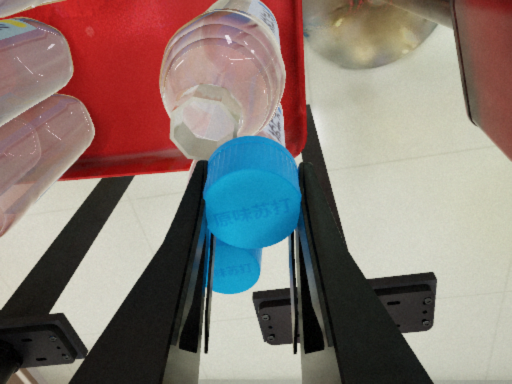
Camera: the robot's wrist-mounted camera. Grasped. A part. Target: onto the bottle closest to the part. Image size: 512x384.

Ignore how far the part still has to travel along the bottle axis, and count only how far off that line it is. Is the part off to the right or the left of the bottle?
It's off to the right.
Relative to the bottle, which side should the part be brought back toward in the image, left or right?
Left
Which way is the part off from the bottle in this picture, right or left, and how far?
Right, 19.6 mm
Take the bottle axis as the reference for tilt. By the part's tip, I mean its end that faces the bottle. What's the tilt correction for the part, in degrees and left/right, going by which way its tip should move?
4° right
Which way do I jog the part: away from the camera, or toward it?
toward
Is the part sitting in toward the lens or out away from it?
out
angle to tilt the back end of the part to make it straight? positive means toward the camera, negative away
+2°
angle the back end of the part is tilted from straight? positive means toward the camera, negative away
-2°
